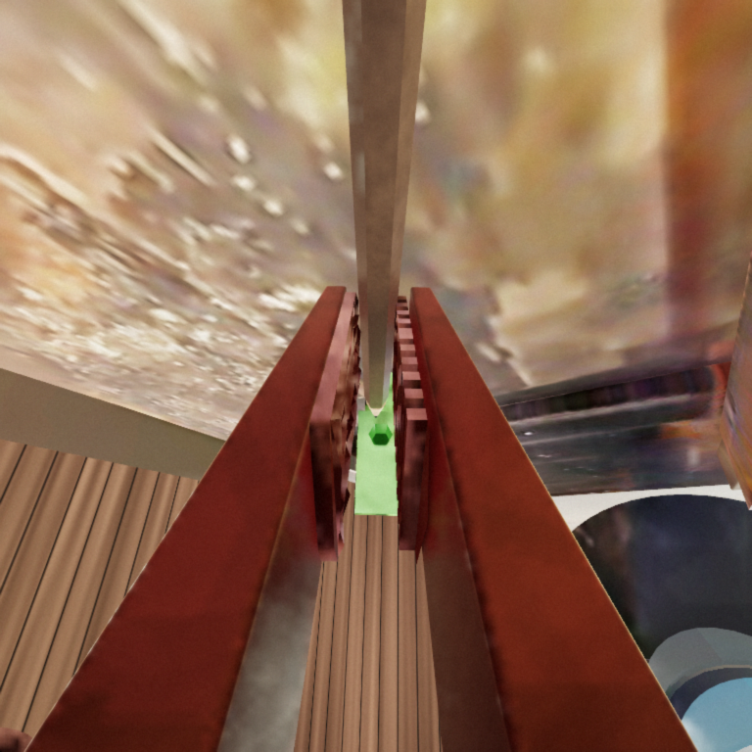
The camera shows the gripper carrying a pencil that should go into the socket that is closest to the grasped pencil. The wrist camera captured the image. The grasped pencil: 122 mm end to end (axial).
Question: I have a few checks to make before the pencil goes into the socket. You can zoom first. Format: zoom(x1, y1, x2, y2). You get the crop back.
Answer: zoom(330, 360, 430, 460)
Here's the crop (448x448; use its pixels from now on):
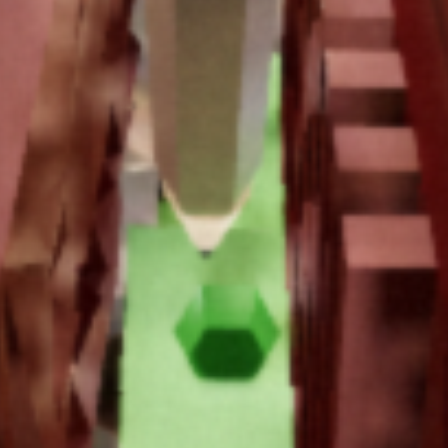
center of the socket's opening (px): (227, 332)
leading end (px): (205, 255)
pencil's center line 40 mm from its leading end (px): (210, 21)
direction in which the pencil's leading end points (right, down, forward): [-0.01, 0.42, 0.91]
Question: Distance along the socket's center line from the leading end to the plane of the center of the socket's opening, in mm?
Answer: Hard to tell from nearly end-on: probably 0 to 11 mm. A side view would settle it.
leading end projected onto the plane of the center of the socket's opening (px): (205, 256)
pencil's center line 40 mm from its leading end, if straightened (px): (196, 134)
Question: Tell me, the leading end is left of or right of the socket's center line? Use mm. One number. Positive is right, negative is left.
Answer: -1.6
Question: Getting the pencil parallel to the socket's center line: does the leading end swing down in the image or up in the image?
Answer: up
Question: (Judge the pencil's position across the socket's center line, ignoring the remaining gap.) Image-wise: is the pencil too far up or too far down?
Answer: Too far up
